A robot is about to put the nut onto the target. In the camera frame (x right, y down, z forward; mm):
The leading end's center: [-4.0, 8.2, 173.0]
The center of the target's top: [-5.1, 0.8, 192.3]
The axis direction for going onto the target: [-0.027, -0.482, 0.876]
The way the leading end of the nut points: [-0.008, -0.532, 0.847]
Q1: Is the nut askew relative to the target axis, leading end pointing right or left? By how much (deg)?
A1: Right, 1.0°

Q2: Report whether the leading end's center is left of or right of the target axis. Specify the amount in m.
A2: Right, 0.001 m

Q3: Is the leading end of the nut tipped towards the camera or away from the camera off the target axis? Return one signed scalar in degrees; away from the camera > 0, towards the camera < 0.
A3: -3.3

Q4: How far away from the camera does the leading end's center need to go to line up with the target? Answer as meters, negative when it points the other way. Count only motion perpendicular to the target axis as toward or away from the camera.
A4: 0.003
